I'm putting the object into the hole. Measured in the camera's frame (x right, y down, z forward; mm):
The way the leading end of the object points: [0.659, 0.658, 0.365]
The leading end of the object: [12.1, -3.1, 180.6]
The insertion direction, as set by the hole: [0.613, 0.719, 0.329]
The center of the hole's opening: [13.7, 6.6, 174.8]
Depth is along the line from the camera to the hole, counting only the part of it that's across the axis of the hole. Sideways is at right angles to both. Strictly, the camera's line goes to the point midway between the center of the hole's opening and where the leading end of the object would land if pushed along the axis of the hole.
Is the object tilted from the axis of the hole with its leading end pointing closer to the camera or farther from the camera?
farther

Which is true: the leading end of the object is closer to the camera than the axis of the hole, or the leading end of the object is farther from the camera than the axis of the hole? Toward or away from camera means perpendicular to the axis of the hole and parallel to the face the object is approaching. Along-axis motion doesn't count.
farther

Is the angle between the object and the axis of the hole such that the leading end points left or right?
right

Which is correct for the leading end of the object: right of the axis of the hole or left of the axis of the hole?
right
